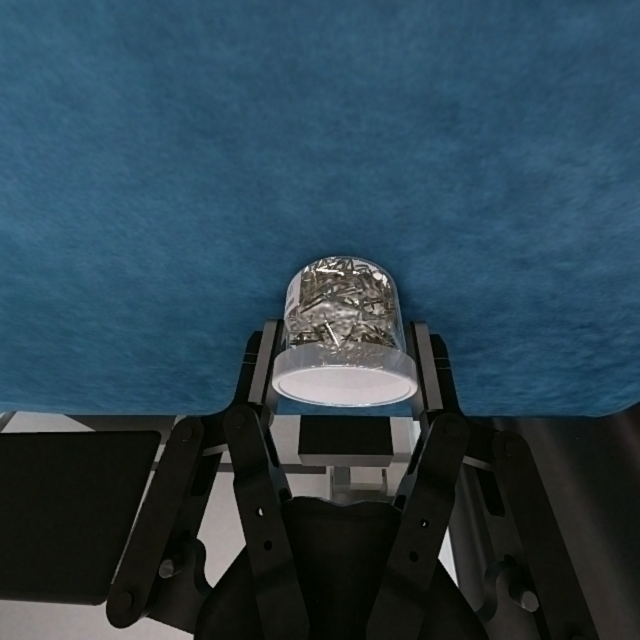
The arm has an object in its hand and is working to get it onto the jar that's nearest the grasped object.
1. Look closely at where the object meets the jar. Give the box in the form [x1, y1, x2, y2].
[210, 220, 460, 470]
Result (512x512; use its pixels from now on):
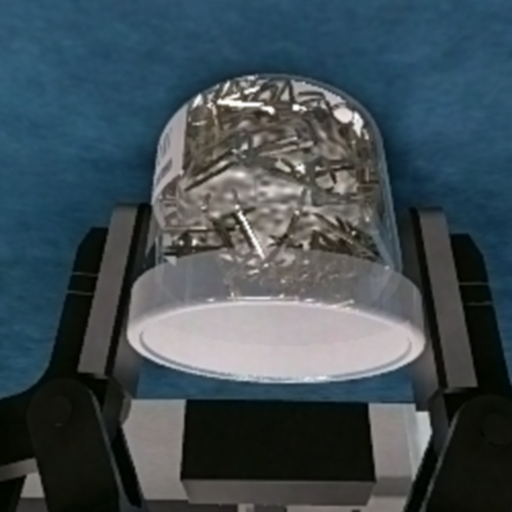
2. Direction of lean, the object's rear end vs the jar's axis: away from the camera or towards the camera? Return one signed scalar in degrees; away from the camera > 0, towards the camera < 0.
10
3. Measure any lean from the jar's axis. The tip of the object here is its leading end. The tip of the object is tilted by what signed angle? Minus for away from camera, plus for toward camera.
+10°
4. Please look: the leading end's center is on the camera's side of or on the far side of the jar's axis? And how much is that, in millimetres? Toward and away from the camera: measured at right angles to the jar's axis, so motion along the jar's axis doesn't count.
3 mm to the camera's side
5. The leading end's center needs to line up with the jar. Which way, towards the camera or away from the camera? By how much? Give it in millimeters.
3 mm away
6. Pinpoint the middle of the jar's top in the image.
(271, 275)
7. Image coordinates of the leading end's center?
(273, 305)
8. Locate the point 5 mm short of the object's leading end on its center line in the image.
(273, 329)
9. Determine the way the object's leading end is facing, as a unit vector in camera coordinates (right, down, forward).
[0.05, -0.88, 0.47]
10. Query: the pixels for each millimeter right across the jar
4.7
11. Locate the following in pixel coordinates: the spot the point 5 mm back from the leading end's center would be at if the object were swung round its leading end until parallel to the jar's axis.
(274, 328)
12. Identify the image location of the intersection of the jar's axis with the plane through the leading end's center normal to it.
(272, 312)
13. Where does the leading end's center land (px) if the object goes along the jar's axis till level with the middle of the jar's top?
(273, 268)
